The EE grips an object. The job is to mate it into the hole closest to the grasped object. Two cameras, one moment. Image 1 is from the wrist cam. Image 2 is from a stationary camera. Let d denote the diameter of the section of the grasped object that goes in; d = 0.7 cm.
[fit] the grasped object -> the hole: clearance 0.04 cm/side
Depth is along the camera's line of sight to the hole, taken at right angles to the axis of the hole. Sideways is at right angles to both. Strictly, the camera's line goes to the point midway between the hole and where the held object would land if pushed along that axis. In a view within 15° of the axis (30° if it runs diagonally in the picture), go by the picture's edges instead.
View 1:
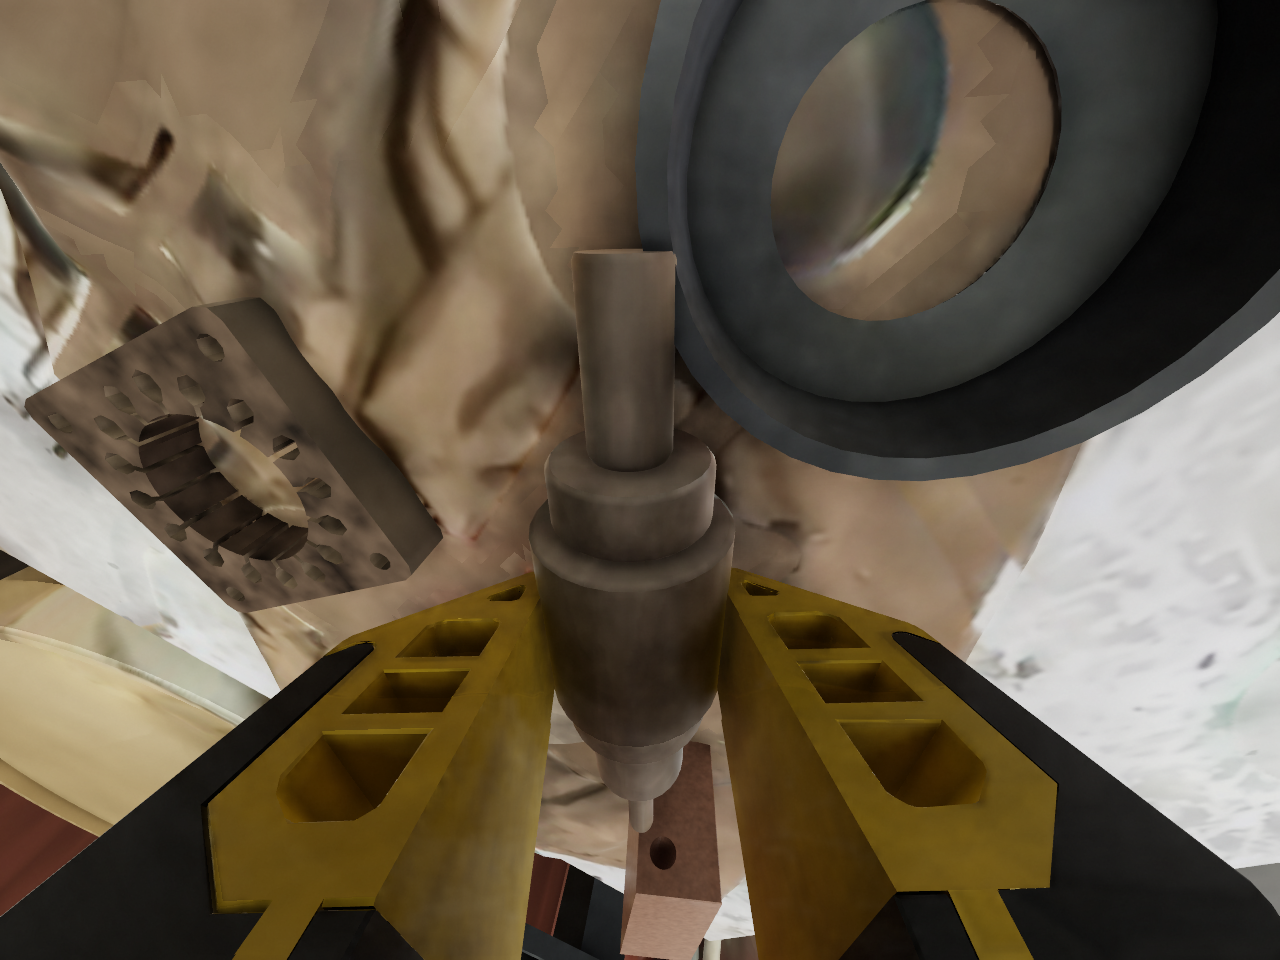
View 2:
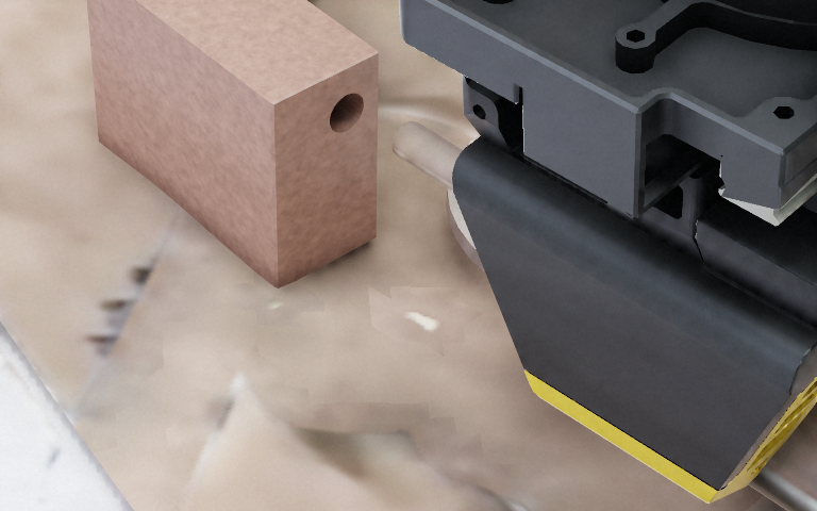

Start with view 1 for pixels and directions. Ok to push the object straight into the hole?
No. Tilt the object's rear end 7° right, pivoting on its leading end. Move the object 8 mm right and 3 mm towards the camera. Then guide it straight in.
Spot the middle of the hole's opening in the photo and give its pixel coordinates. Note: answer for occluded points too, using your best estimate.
[663, 852]
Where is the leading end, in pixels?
[641, 819]
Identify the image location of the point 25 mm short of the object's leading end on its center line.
[639, 771]
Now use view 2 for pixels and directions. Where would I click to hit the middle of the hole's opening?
[346, 112]
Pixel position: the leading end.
[404, 137]
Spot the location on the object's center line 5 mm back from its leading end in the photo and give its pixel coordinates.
[425, 150]
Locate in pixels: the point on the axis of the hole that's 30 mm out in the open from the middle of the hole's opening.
[461, 198]
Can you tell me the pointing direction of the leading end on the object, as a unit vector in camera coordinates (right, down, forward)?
[-0.74, -0.48, 0.47]
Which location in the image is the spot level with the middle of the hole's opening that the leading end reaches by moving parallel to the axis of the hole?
[378, 118]
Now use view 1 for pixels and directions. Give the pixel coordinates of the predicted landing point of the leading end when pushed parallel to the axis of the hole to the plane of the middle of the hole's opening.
[638, 830]
